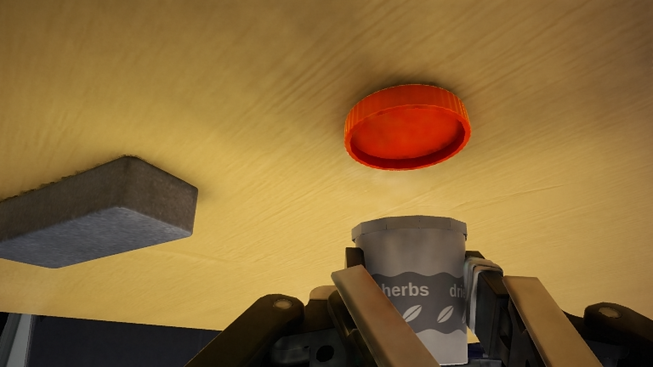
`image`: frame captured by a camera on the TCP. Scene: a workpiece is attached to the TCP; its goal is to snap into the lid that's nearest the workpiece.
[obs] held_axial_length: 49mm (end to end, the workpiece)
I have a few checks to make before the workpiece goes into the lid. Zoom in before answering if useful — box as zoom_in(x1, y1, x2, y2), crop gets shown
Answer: zoom_in(250, 0, 610, 360)
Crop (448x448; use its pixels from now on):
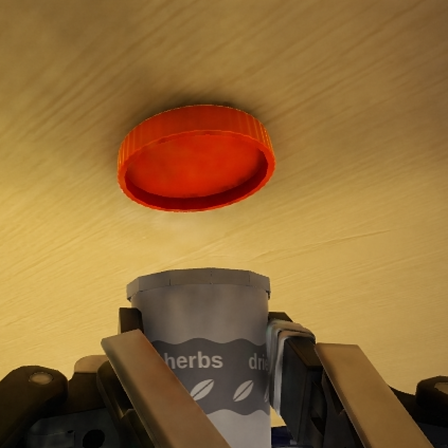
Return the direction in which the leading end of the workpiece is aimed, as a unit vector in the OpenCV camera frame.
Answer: [0.01, -0.95, 0.33]
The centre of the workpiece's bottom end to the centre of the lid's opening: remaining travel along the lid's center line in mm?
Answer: 34.5 mm
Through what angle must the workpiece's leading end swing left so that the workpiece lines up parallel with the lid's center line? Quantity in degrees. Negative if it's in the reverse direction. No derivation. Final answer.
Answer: +2
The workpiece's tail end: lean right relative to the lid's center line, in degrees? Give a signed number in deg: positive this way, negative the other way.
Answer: -2
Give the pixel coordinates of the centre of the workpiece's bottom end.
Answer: [197, 285]
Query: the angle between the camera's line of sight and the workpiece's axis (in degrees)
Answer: 77
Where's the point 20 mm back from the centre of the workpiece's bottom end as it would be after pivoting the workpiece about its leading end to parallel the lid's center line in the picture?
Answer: [202, 346]
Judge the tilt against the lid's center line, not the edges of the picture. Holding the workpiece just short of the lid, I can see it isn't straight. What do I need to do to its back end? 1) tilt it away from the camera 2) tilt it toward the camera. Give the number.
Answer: 2
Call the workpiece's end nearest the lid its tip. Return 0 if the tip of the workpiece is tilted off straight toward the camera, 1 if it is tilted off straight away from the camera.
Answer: 0
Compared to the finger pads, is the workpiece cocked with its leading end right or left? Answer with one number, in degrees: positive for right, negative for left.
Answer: -1
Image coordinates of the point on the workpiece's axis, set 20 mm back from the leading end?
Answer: [200, 348]
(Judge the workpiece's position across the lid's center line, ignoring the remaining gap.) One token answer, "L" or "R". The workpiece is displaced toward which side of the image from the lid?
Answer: L
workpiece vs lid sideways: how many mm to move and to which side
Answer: 2.6 mm, right
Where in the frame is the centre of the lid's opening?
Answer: [195, 176]
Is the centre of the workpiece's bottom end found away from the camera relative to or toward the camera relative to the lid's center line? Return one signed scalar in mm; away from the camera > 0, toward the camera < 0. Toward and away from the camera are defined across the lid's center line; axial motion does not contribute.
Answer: +10.6
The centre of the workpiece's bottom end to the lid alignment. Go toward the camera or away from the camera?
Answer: toward
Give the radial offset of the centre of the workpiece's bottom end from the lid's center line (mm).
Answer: 10.9
